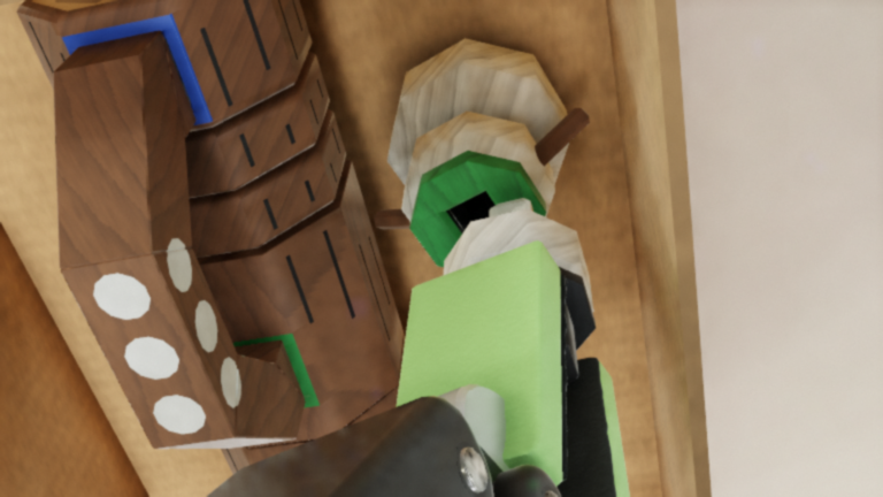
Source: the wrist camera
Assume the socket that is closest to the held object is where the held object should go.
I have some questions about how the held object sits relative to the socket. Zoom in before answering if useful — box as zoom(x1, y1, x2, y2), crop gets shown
zoom(360, 110, 600, 350)
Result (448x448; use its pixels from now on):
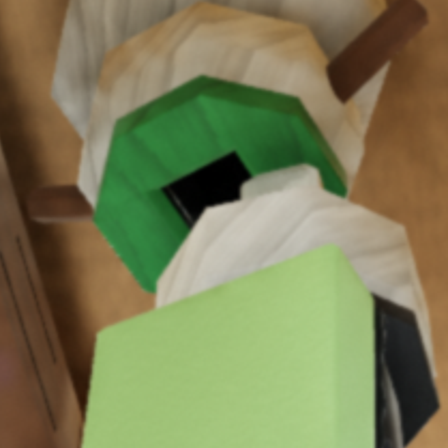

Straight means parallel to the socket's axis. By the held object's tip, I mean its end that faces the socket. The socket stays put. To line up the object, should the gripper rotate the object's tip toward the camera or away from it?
Rotate the tip 4° away from the camera.

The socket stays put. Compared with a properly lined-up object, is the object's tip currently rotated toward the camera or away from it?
The tip is rotated 4° toward the camera.

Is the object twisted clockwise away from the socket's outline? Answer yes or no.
Yes

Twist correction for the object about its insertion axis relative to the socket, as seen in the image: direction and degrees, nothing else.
counterclockwise 14°

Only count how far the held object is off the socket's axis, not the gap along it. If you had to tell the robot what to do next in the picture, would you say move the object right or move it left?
I'd say move it left.

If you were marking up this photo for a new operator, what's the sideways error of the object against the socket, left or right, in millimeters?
Right, 7.2 mm

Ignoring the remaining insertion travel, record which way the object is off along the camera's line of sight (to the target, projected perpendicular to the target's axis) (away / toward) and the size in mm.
Toward, 2.6 mm

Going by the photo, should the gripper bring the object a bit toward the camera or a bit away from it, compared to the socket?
A bit away from the camera, 2.6 mm.

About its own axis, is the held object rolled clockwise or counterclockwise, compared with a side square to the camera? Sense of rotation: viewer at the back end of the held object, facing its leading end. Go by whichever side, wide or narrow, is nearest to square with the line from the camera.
counterclockwise
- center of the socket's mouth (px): x=219, y=207
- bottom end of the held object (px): x=287, y=189
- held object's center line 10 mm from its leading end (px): x=290, y=248
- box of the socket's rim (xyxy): [151, 149, 286, 264]
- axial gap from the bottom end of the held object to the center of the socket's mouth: 0.7 mm
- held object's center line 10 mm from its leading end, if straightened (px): x=290, y=242
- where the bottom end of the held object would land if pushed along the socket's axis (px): x=287, y=185
